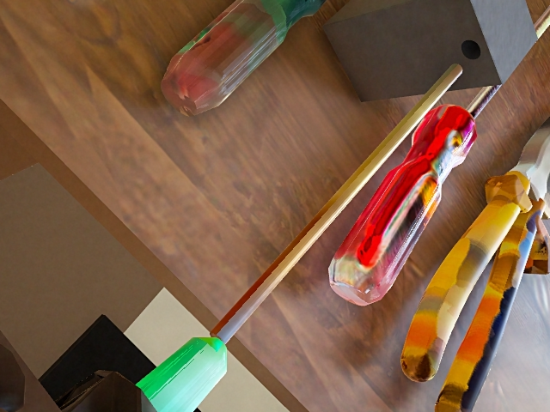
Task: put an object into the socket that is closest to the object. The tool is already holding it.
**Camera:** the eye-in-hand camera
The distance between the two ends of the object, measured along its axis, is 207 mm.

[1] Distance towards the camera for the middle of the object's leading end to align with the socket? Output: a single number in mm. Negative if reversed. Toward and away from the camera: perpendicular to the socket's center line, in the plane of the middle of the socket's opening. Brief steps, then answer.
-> Leading end at [456, 69], socket at [470, 49]
Gap along the axis ≈ 11.2 mm
Pushed straight in, it lands at [471, 51]
Its miss has a component of 0.8 px farther from the camera
Scale that way ≈ 2.34 px/mm
Offset = 0.8 / 2.34 = 0.3 mm
Final answer: 0.3
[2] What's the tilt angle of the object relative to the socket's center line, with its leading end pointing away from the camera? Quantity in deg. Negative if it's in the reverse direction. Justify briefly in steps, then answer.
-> If it were straight, the object would be seen about 42° from end-on
It's seen about 35° from end-on
Its tail end leans 42 - 35 = 7° closer to the camera, so its leading end points farther from the camera
Final answer: 7
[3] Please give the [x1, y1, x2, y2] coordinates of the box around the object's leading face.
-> [450, 62, 463, 75]
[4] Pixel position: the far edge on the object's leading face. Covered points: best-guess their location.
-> [453, 73]
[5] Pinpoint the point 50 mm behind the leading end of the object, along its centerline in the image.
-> [382, 142]
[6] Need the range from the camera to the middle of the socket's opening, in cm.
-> 22.2 cm
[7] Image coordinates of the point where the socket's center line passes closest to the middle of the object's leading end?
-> [456, 67]
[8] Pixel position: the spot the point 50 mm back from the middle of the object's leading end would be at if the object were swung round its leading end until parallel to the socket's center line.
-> [380, 159]
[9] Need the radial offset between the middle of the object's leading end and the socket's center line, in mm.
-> 0.7 mm
